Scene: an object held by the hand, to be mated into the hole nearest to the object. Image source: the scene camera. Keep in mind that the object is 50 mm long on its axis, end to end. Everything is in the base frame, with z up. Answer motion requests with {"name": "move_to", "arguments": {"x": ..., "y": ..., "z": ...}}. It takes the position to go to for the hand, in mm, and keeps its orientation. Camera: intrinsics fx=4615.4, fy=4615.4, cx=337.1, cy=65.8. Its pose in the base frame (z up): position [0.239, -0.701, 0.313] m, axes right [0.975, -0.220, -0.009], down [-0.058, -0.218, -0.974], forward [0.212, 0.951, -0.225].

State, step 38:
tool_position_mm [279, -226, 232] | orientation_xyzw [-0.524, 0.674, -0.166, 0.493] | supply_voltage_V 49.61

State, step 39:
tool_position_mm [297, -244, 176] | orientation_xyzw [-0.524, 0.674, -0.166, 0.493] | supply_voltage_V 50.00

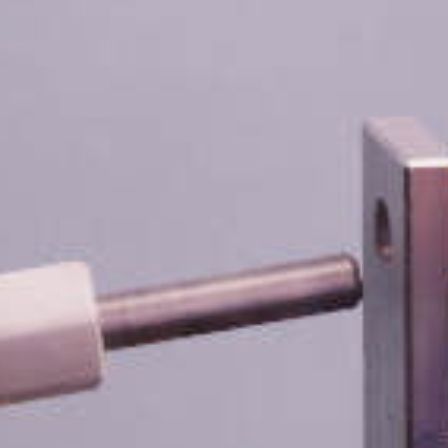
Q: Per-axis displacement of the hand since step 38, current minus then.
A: [18, -18, -56]
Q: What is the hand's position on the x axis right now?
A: 297 mm
